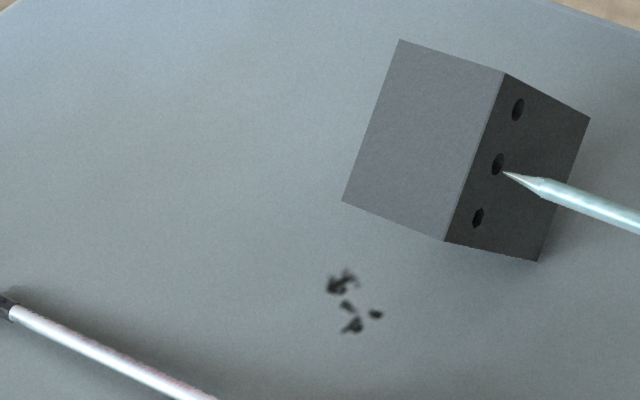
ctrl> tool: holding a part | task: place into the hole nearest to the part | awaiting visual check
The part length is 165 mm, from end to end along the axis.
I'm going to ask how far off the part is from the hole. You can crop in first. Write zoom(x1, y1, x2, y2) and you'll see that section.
zoom(470, 120, 610, 260)
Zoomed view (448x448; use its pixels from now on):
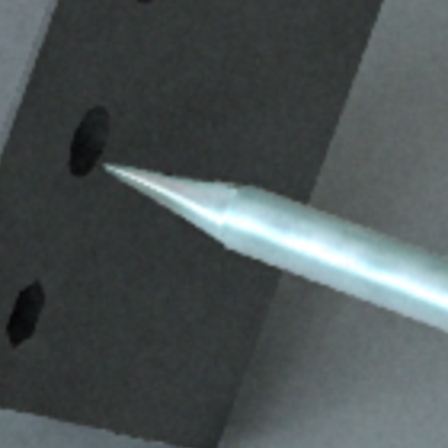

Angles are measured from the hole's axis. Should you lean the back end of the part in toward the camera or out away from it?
away

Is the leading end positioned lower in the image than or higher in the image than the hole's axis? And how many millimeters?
Lower, 2 mm

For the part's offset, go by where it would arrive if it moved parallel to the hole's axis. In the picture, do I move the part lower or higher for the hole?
Move it higher in the picture.
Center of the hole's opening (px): (89, 141)
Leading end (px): (118, 171)
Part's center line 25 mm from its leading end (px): (365, 263)
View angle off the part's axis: 61 degrees
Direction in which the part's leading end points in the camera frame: [-0.75, -0.32, 0.58]
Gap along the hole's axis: 3 mm
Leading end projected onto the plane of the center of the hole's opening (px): (84, 158)
